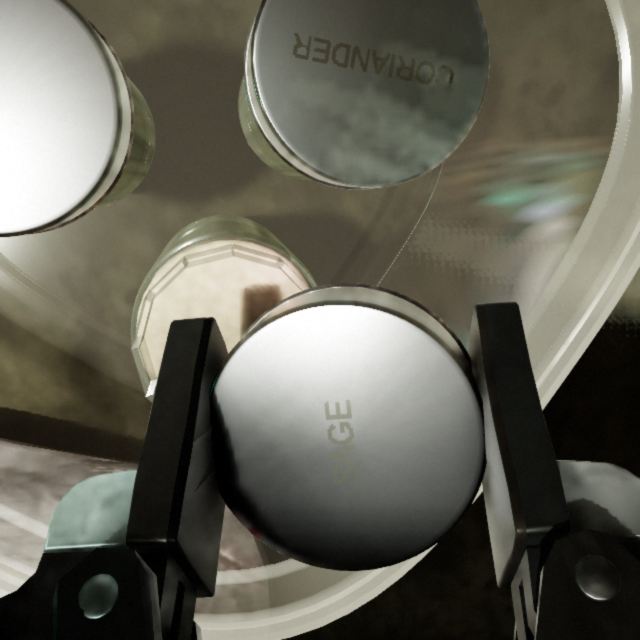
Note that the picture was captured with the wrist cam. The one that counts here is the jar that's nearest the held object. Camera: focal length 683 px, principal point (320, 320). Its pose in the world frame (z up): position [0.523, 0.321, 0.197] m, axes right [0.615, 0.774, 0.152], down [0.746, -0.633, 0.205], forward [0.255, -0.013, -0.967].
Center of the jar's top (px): (233, 347)
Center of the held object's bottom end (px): (349, 411)
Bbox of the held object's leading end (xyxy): [222, 282, 482, 531]
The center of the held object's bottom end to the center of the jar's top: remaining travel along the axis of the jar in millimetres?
Hard to tell when looking along the axis: about 16 to 30 mm. A side view would help.
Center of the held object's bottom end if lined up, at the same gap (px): (236, 375)
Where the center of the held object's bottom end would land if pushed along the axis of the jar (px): (331, 380)
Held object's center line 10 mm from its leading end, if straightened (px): (361, 433)
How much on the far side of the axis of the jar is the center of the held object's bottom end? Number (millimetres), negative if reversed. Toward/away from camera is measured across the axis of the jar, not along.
13
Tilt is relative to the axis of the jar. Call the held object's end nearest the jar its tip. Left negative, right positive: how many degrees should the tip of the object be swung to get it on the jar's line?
-15°
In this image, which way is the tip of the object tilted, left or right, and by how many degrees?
Right, 15 degrees
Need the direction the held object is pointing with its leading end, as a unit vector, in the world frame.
[0.18, 0.21, -0.96]
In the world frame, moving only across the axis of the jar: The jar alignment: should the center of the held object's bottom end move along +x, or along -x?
-x
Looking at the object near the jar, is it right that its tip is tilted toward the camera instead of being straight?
No
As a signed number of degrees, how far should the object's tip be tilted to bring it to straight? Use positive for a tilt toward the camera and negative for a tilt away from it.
+6°
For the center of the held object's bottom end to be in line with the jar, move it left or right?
Left
